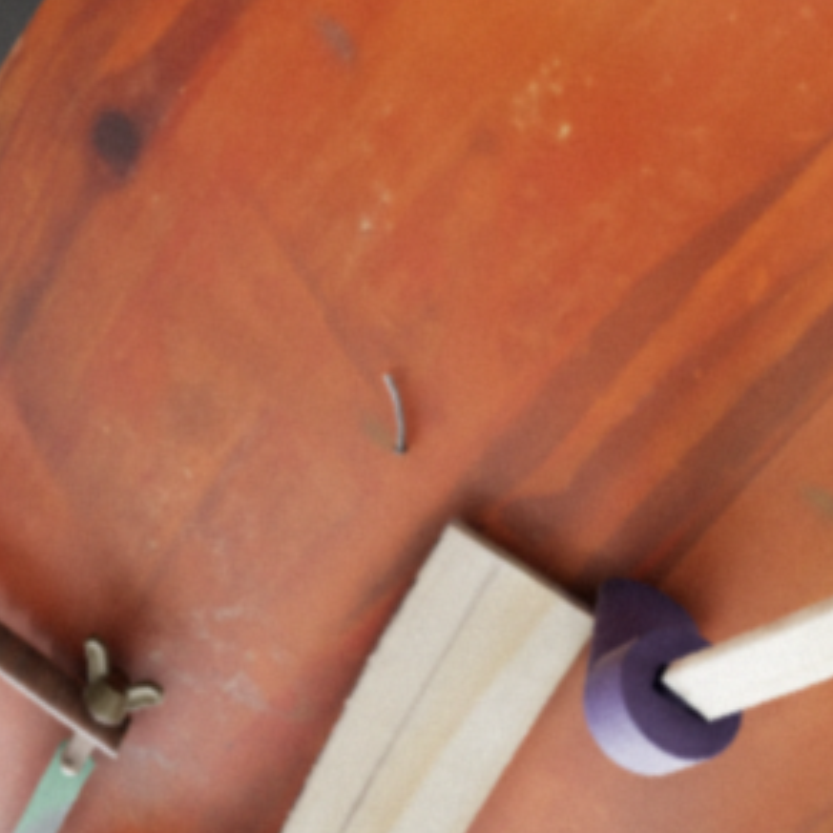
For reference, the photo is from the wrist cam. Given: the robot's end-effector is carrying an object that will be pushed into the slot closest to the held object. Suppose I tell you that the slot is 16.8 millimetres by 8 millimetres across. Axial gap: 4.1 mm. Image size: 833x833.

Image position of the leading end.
[690, 691]
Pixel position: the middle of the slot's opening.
[683, 693]
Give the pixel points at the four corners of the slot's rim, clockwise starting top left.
[660, 661], [716, 697], [706, 724], [649, 688]
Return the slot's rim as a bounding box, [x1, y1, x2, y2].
[649, 661, 716, 724]
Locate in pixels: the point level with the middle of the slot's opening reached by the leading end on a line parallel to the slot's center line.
[682, 694]
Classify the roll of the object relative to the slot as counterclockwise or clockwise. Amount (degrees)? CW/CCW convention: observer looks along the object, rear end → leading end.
9 degrees clockwise
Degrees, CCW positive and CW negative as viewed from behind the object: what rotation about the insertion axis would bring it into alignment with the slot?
9°
